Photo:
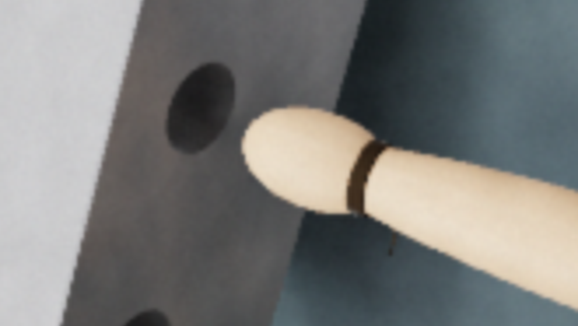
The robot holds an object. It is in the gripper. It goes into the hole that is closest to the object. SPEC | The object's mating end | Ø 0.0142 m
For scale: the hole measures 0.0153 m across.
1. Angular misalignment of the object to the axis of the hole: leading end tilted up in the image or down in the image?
Down

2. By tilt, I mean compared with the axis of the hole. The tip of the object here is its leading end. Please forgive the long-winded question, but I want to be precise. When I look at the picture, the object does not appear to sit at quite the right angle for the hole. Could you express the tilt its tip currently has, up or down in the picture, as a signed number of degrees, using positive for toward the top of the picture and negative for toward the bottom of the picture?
-6°

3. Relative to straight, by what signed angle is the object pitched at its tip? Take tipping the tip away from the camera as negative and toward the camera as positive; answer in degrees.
+9°

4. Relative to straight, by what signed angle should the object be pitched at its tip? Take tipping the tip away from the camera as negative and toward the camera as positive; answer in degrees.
-9°

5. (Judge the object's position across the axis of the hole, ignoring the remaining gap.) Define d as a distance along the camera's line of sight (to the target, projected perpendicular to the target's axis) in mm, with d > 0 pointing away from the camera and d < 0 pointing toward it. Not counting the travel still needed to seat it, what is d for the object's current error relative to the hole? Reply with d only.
-2.7
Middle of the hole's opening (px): (201, 108)
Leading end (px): (247, 136)
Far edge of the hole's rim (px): (227, 121)
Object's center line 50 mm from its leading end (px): (561, 244)
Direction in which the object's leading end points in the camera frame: [-0.91, -0.30, 0.28]
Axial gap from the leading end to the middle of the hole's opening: 11.7 mm
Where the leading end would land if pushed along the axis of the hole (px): (190, 108)
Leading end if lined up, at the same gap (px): (259, 136)
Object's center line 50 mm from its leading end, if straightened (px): (533, 273)
